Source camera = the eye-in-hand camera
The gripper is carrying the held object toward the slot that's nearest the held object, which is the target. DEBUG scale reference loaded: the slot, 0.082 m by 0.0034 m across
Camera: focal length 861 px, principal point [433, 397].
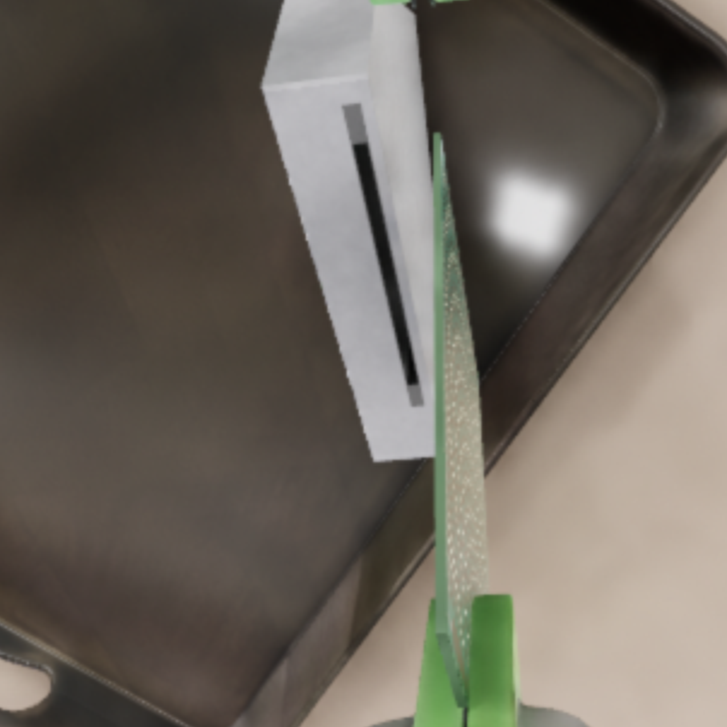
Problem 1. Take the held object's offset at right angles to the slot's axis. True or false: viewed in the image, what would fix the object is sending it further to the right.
False
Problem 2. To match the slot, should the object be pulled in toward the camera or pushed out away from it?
Pushed out
